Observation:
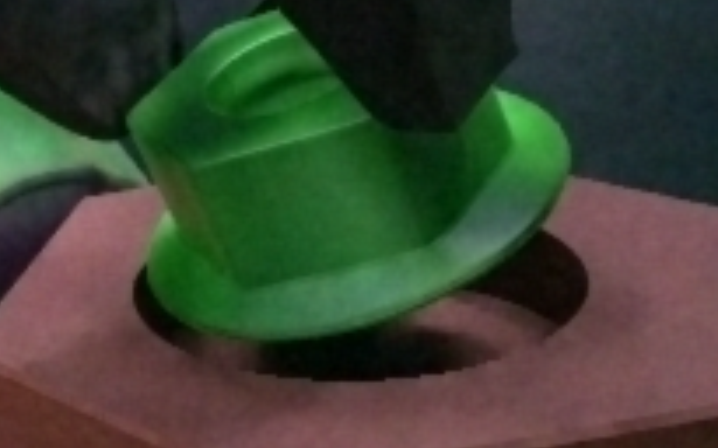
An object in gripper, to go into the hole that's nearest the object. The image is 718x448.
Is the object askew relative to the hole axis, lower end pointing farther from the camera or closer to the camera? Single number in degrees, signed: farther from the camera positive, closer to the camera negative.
8

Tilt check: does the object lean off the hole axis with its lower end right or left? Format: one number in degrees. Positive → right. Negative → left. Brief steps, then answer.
Lower end at [349, 210]
10 mm back along its center line: [301, 103]
If it were straight, that would be at [337, 89]
The difference has a component of 36.6 px left
At about 13.59 px/mm, that's 36.6 / 13.59 = 2.7 mm
Its tail end leans asin(2.7 / 10) = 16° that way, so its lower end points right
Answer: 16

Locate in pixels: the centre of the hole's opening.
[350, 278]

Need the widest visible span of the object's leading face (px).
440 px

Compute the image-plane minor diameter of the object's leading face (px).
216 px

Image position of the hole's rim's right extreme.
[586, 268]

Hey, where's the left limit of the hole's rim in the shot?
[133, 287]

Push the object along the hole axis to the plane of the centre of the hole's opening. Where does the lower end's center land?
[357, 279]

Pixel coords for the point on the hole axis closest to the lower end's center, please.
[343, 209]
